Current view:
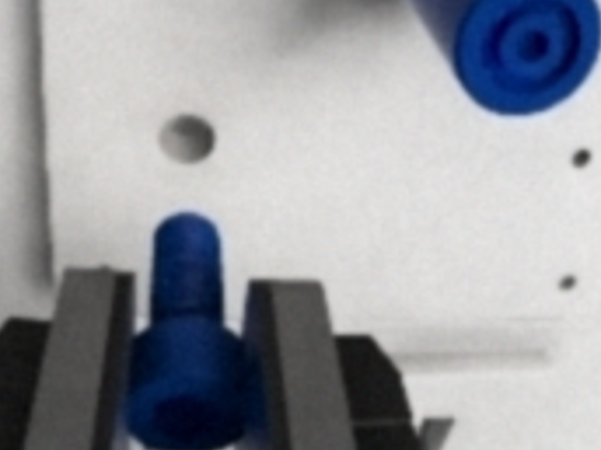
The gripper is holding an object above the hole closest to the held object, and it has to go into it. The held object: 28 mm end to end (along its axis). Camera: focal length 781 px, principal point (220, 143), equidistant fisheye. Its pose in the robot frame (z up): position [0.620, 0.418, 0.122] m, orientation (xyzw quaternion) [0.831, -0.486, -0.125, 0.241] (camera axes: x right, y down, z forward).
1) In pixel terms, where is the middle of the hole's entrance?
(186, 140)

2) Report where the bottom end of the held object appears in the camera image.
(187, 239)

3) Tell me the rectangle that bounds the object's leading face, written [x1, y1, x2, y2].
[153, 212, 221, 265]

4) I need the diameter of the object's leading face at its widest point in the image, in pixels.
68

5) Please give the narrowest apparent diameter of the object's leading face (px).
53

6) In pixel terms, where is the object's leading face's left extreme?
(153, 238)

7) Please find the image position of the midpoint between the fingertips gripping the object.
(188, 388)

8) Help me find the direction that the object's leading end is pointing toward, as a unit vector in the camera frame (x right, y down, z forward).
[-0.03, -0.52, 0.85]

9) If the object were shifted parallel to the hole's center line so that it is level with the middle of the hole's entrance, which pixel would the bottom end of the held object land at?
(188, 113)

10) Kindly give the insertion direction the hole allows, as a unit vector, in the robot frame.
[0.00, 0.00, -1.00]

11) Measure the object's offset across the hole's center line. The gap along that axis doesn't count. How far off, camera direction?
5.0 mm too close to the camera.

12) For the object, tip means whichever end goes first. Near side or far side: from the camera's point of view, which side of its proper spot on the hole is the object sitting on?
Near side

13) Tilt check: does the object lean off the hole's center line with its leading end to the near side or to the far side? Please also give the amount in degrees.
0 degrees

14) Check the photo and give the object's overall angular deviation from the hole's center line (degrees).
0
